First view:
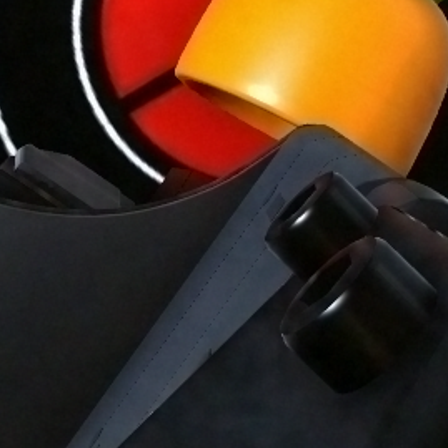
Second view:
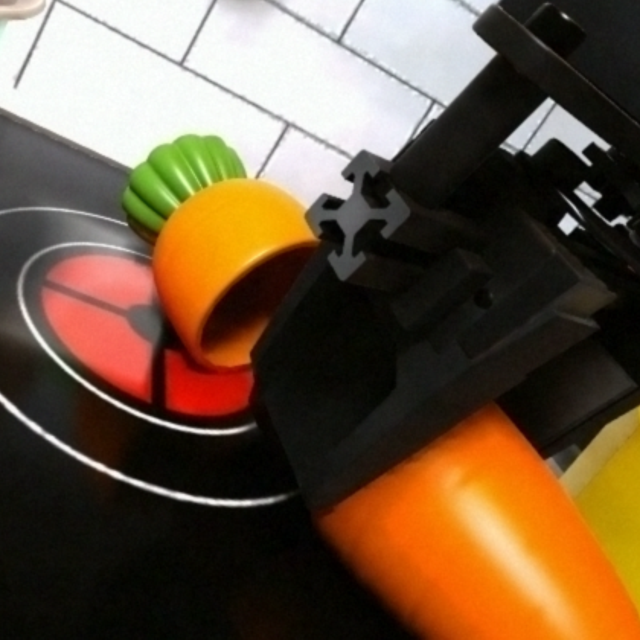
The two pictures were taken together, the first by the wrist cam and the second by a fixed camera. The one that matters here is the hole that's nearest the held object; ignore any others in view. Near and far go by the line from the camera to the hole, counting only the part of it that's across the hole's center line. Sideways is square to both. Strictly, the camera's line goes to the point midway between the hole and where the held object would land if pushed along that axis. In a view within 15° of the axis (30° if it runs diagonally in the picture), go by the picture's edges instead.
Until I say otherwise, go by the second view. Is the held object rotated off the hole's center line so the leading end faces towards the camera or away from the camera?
Away
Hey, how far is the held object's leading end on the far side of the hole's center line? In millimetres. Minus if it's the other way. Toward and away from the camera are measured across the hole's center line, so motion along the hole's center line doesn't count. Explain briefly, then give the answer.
The second view: leading end at x=318, y=367, hole at x=273, y=308
The first view: leading end at x=262, y=226, hole at x=284, y=132
Let g be the gap along the axis, d the offset away from the second view's camera, and s the offset to the right in the second view
s ≈ 0.2 mm
In the second view it looks 14.3 mm out along the axis: 0.88 g + 0.47 d = 14.3
In the first view it looks 3.5 mm across the axis (right is positive): 0.78 d + 0.62 s = 3.5
Solving: g = 13.9 mm, d = 4.3 mm
Final answer: +4.3
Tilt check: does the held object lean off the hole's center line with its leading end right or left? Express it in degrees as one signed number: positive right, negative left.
-4
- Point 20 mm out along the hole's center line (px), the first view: x=221, y=252
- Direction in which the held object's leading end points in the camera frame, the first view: [0.55, -0.81, 0.21]
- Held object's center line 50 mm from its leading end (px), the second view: x=525, y=602
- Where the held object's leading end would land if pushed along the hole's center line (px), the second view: x=280, y=315
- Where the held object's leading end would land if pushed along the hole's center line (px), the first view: x=304, y=144
